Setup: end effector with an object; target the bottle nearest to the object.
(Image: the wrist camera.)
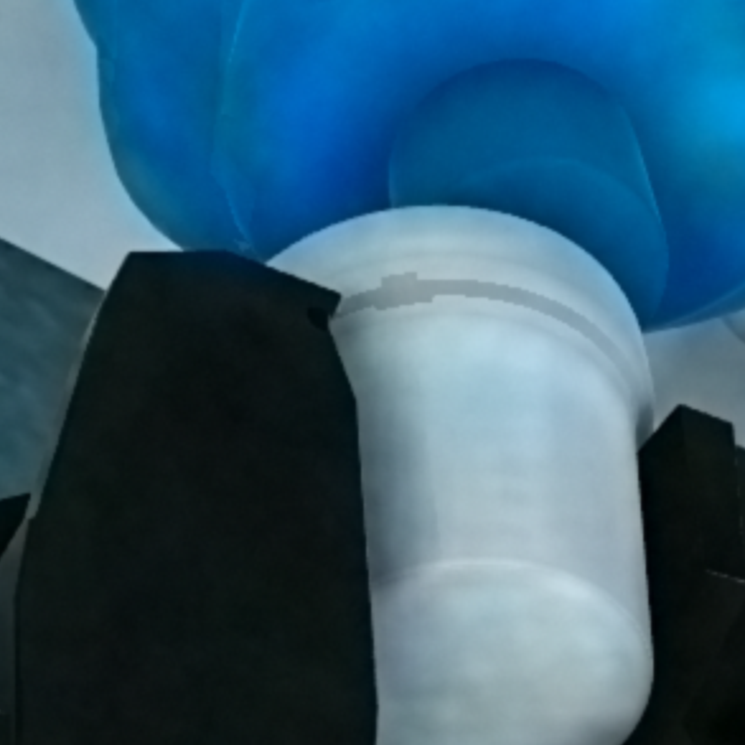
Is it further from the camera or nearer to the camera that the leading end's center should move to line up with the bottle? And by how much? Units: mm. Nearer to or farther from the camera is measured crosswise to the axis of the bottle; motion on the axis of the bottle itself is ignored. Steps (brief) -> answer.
Leading end at [421, 376], bottle at [536, 278]
Gap along the axis ≈ 4.8 mm
Pushed straight on, it lands at [416, 329]
Its miss has a component of 31.7 px further from the camera
Scale that way ≈ 14.57 px/mm
Offset = 31.7 / 14.57 = 2.2 mm
=> 2.2 mm nearer

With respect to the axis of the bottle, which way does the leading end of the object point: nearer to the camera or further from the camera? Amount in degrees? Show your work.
Leading end at [421, 376]
20 mm back along its center line: [456, 641]
If it were straight, that would be at [447, 606]
The difference has a component of 37.9 px further from the camera
At about 15.24 px/mm, that's 37.9 / 15.24 = 2.5 mm
Its tail end leans asin(2.5 / 20) = 7° that way, so its leading end points nearer to the camera
=> 7 degrees nearer
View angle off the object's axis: 42 degrees
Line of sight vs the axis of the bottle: 33 degrees
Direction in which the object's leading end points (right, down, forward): [-0.08, -0.69, 0.72]
